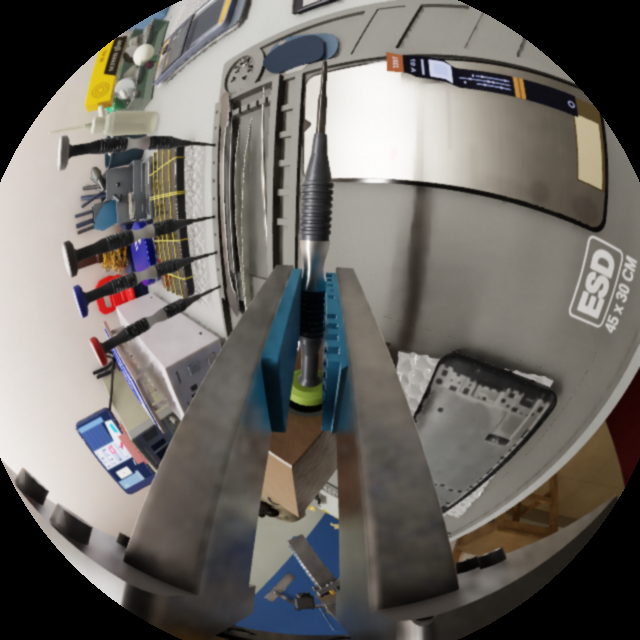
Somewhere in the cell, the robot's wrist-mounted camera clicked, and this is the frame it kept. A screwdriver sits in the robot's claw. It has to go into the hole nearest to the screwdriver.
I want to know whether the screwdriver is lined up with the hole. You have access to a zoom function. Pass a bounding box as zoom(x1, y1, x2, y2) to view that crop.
zoom(200, 190, 450, 440)
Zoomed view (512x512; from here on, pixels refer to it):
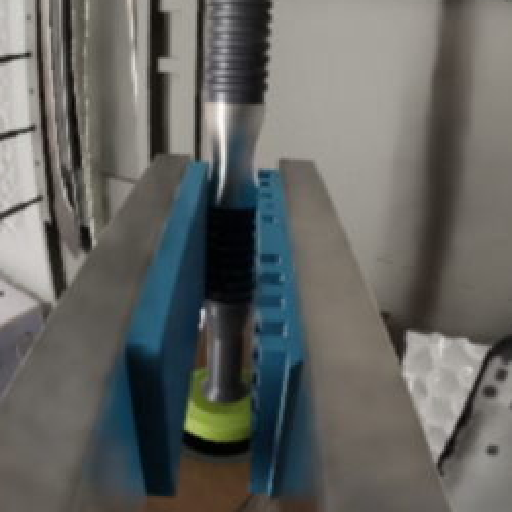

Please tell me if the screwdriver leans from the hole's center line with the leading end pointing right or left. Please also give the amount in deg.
1° left

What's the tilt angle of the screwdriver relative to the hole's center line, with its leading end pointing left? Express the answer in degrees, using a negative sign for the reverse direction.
1

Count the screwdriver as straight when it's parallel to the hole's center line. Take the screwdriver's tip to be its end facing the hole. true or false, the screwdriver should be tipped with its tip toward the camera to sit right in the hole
false

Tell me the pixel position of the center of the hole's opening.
[221, 418]

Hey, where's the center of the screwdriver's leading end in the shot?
[223, 410]

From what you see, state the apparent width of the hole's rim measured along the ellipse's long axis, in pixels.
102

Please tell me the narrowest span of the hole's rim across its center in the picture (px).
71

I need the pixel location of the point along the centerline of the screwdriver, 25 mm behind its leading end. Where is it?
[227, 301]

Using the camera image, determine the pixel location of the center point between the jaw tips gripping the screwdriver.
[232, 221]

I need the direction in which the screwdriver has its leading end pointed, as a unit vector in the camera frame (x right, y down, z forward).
[-0.05, 0.91, 0.41]

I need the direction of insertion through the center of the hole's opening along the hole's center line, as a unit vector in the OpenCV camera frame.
[-0.03, 0.89, 0.46]

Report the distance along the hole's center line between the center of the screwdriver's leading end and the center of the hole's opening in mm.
1.9 mm

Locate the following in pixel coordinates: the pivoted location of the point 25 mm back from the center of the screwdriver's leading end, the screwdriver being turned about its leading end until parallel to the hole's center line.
[224, 304]

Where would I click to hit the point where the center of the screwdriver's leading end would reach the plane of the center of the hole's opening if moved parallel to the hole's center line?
[223, 417]

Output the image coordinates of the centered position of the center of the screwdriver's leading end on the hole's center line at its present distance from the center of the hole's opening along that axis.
[221, 411]
